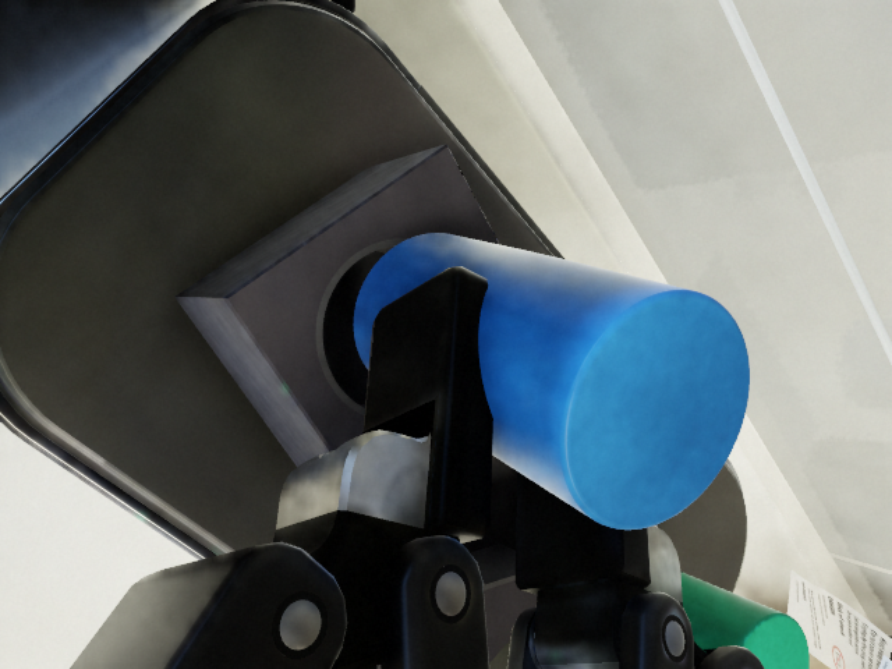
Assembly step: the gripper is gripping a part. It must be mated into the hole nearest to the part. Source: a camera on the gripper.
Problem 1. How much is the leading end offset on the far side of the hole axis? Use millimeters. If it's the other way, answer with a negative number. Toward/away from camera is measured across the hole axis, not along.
1.8

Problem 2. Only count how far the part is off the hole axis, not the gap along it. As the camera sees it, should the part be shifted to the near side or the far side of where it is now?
the near side

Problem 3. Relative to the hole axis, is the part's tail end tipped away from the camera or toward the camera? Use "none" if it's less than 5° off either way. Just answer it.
none

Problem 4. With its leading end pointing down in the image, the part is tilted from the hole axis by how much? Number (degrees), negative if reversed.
-11

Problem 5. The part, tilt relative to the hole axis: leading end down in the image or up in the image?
Up

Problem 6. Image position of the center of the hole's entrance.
(403, 330)

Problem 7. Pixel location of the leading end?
(429, 314)

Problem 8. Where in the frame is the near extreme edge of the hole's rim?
(322, 325)

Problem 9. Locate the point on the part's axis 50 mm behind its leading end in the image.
(607, 395)

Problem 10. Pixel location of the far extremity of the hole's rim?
(474, 335)

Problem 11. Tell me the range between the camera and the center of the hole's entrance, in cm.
15.1 cm

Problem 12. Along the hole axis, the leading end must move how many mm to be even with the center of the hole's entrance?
6.4 mm

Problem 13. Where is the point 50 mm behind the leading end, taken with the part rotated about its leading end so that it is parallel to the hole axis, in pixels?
(620, 324)

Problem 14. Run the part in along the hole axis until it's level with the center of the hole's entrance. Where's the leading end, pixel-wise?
(412, 313)

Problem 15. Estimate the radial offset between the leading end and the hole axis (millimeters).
3.9 mm
